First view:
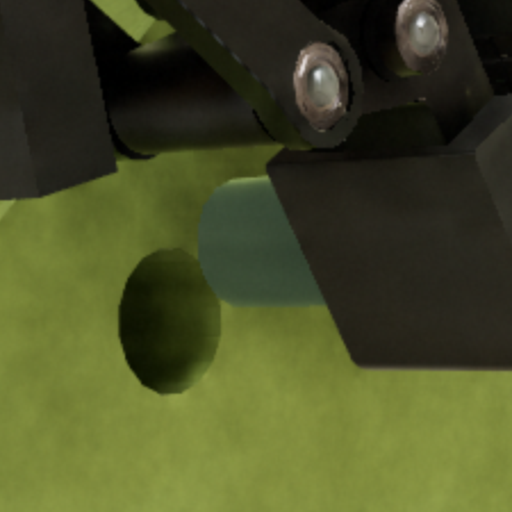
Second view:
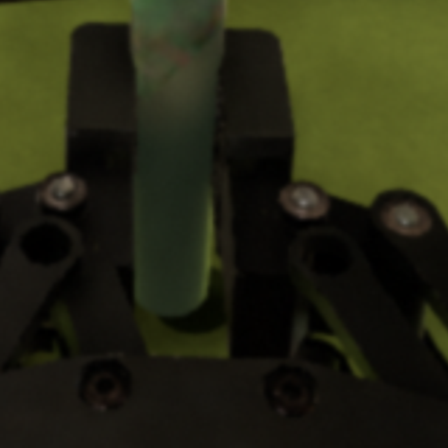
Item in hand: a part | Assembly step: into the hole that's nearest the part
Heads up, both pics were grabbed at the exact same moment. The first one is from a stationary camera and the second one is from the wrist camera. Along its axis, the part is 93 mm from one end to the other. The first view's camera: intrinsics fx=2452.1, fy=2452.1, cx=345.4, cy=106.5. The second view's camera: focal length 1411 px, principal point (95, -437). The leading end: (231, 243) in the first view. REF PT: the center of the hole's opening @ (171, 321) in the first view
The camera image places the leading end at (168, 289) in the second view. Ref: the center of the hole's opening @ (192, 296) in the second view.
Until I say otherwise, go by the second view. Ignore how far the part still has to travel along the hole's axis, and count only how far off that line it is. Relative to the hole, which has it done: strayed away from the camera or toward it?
toward
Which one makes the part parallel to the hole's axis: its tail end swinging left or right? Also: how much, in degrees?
0 degrees
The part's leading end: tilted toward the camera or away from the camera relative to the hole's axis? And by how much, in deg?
0 degrees
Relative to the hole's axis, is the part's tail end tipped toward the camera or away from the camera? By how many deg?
0 degrees
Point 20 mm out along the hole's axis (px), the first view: (365, 317)
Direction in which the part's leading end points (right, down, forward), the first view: [-0.76, 0.07, 0.64]
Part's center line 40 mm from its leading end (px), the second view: (177, 34)
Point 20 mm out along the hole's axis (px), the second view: (197, 178)
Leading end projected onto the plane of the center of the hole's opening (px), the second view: (167, 327)
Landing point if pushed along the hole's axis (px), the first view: (172, 246)
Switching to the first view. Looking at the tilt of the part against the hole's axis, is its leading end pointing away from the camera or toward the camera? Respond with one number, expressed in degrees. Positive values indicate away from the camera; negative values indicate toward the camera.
0
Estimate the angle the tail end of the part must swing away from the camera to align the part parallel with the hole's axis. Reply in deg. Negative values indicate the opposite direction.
0
